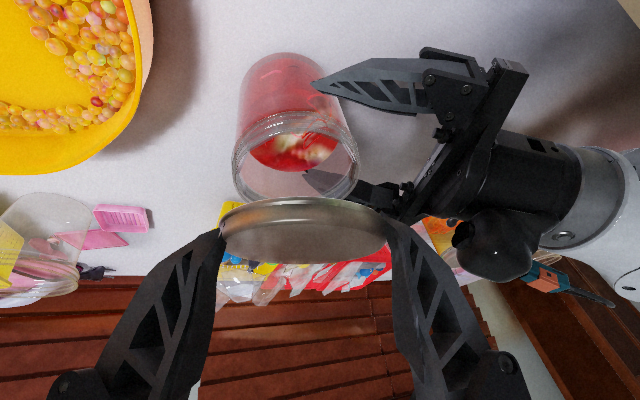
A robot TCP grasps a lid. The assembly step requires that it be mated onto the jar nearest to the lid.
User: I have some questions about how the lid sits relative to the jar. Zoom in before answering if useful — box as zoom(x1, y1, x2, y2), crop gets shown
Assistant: zoom(160, 0, 450, 290)
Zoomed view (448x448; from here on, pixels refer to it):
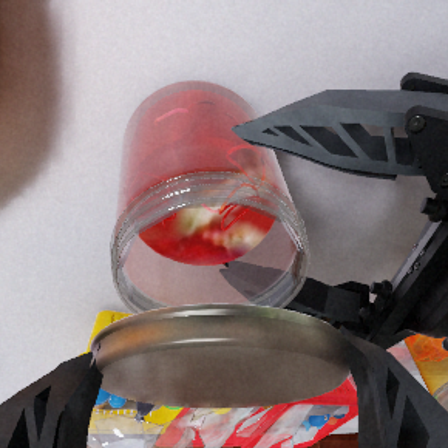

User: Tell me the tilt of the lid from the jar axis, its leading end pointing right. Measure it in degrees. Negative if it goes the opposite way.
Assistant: 8

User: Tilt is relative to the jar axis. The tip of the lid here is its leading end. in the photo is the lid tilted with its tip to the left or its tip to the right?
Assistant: right

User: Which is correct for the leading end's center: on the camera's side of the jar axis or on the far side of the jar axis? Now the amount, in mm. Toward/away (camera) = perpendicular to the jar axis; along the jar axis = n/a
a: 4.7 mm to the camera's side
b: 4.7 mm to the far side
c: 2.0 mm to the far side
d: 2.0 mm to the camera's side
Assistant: a

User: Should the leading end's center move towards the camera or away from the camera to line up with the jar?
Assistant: away

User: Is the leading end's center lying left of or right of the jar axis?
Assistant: left

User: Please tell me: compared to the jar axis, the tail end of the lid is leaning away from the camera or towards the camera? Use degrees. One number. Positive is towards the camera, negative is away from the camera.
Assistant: -11
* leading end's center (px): [222, 357]
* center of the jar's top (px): [215, 281]
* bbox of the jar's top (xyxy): [111, 199, 309, 335]
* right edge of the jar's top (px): [310, 268]
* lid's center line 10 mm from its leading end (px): [222, 385]
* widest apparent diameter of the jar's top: 200 px
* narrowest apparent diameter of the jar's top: 135 px
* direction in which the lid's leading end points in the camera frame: [-0.02, -0.90, 0.43]

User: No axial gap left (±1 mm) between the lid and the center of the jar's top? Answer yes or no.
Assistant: no
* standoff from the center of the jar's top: 39.7 mm
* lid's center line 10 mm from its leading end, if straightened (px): [226, 383]
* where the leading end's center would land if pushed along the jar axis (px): [211, 273]
